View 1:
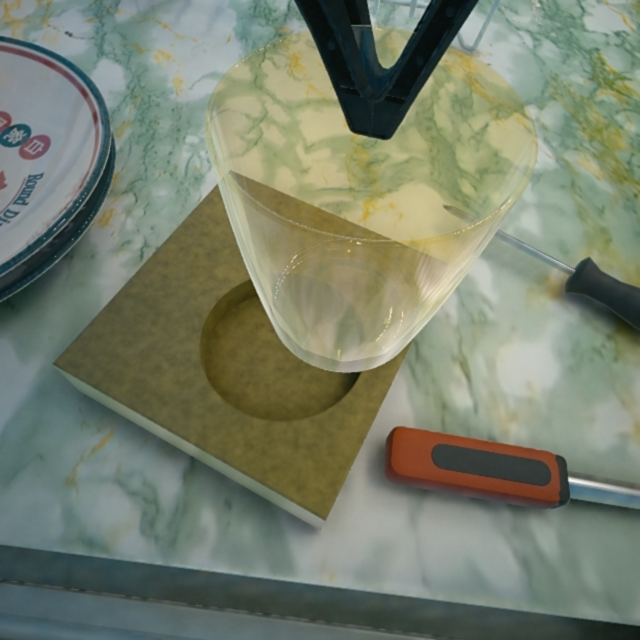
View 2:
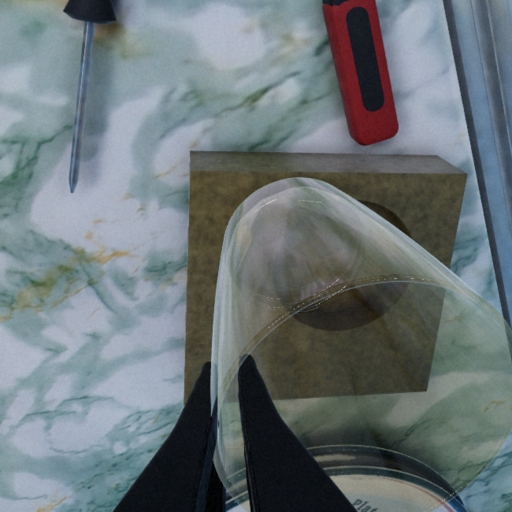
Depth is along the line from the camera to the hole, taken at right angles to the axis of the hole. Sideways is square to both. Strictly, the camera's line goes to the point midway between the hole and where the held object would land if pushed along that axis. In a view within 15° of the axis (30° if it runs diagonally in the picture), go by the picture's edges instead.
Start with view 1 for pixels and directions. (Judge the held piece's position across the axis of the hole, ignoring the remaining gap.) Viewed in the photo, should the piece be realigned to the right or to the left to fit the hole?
Left
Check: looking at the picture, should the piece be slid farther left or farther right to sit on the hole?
Farther left
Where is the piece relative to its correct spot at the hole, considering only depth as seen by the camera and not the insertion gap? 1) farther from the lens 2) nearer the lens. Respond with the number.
1
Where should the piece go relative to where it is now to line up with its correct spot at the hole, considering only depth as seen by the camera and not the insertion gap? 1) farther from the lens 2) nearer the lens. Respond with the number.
2
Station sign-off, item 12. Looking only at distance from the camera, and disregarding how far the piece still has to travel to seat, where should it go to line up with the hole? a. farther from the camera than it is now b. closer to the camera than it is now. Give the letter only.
b
